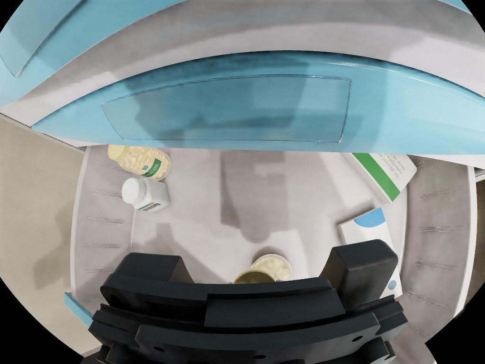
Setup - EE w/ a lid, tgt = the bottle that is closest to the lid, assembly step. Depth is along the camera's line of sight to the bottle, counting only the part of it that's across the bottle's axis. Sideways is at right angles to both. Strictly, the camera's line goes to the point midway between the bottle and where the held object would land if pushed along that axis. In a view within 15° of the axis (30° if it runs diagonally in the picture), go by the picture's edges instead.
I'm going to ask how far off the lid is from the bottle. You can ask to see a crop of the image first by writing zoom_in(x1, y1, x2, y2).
zoom_in(240, 240, 340, 340)
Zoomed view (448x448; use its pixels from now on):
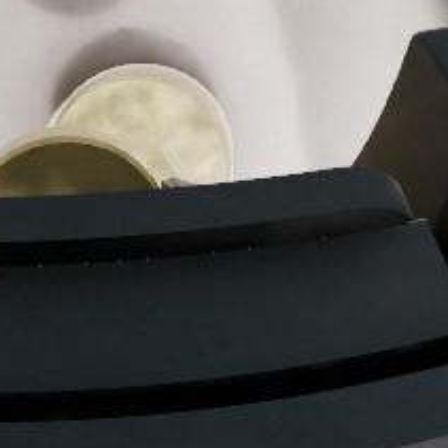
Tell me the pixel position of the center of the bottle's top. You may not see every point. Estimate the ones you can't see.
(121, 200)
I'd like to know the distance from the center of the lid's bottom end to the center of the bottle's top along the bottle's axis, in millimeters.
25 mm
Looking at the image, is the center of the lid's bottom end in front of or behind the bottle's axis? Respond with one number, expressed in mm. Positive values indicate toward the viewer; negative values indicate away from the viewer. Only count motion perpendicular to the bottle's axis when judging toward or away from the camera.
0
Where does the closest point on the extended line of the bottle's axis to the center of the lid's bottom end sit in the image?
(105, 238)
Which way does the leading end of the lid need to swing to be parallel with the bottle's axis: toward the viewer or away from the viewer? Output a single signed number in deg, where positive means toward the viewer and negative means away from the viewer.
6.4
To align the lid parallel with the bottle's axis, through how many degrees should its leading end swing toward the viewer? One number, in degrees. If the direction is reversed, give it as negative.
6.4
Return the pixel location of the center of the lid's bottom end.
(64, 218)
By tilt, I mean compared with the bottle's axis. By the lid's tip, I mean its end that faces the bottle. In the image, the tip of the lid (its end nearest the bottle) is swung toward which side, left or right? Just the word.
left
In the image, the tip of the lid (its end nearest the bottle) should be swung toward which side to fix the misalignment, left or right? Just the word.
right
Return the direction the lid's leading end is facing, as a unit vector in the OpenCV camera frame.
[0.03, 0.24, 0.97]
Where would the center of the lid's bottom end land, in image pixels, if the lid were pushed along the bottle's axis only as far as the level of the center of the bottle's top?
(85, 183)
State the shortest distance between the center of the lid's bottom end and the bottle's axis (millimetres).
9 mm
